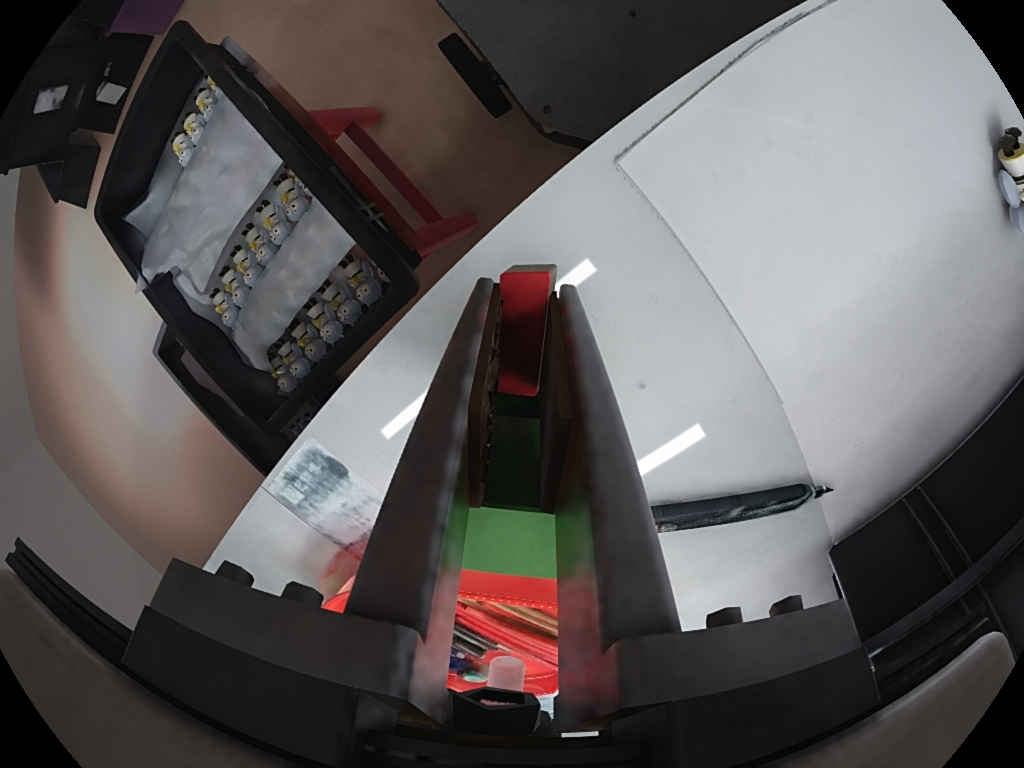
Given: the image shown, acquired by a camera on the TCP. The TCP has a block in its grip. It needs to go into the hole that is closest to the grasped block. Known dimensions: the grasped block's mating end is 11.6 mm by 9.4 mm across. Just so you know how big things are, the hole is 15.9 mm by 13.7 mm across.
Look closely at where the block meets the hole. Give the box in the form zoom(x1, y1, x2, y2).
zoom(410, 250, 650, 490)
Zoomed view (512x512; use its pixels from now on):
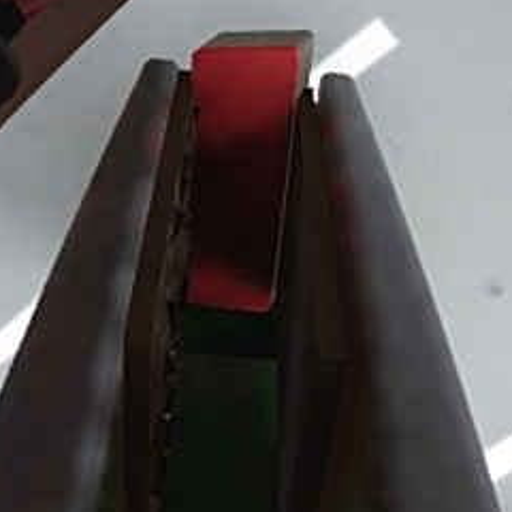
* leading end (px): (234, 293)
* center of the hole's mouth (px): (233, 326)
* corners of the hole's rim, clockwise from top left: (180, 294), (294, 305), (292, 362), (165, 350)
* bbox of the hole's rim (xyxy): [165, 294, 294, 362]
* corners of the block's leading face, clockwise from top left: (205, 267), (284, 283), (267, 320), (182, 302)
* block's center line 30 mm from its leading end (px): (249, 67)
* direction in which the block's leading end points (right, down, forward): [-0.05, 0.85, 0.52]
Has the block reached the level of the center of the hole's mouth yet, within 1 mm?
no
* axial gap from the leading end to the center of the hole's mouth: 5.1 mm
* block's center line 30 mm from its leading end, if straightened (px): (249, 66)
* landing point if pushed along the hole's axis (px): (232, 325)
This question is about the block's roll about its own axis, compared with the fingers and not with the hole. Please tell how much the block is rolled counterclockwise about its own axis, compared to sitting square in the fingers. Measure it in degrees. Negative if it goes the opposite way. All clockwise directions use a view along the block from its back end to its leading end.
-15
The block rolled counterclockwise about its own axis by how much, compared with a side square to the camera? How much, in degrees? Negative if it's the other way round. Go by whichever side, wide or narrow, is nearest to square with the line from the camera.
-14
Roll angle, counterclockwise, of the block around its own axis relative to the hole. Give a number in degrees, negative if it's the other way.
-12
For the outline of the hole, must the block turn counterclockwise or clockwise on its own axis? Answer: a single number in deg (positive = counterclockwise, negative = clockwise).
12
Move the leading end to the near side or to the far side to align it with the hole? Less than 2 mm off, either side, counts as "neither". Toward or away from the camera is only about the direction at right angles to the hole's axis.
neither
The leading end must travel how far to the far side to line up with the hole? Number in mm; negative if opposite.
-0.2
